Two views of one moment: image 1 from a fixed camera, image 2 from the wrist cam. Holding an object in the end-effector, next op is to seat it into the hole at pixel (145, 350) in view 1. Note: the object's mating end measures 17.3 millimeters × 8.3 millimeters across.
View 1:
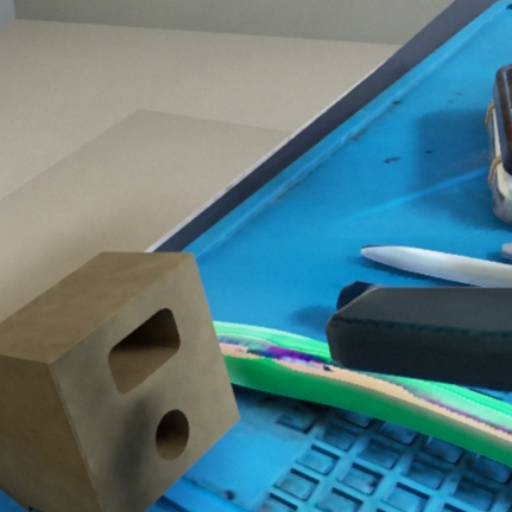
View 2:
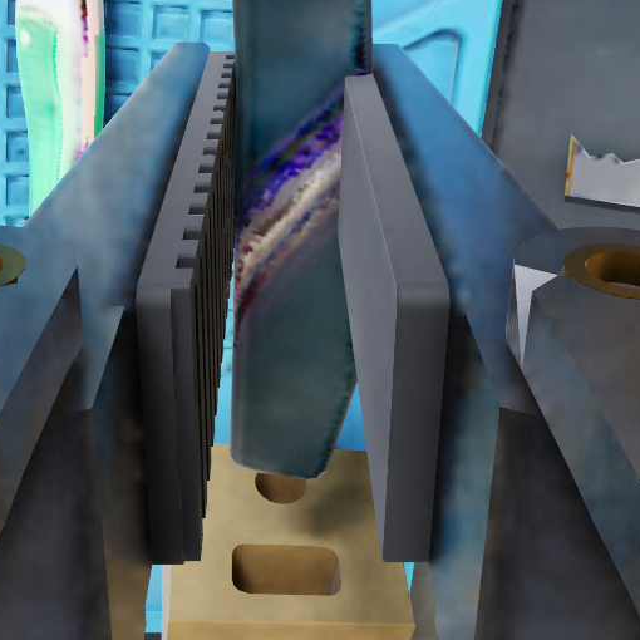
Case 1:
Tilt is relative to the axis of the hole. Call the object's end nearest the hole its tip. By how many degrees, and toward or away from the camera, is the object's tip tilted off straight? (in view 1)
7 degrees, toward the camera.

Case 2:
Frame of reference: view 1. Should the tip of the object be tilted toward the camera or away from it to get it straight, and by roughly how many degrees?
Away from the camera, 7°

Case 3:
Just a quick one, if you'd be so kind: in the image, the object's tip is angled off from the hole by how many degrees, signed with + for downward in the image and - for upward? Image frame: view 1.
+3°

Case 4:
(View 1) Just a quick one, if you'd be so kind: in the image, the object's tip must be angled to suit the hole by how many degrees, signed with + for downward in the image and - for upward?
-3°

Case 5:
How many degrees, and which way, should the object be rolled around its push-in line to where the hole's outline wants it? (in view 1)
5° counterclockwise.

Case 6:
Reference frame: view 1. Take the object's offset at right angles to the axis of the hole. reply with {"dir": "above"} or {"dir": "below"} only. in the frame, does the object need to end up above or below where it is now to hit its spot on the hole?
{"dir": "below"}
